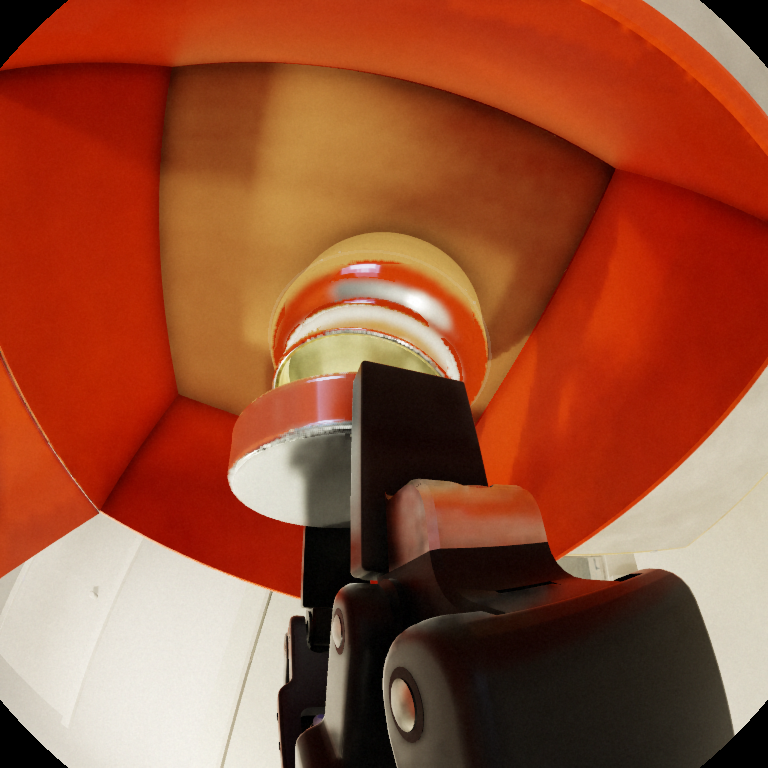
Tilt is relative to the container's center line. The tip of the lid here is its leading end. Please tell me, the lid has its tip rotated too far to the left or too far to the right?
Too far to the left.

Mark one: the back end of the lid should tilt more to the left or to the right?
left

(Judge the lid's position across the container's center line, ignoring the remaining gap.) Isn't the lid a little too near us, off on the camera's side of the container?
Yes

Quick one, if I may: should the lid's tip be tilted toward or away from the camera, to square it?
Away
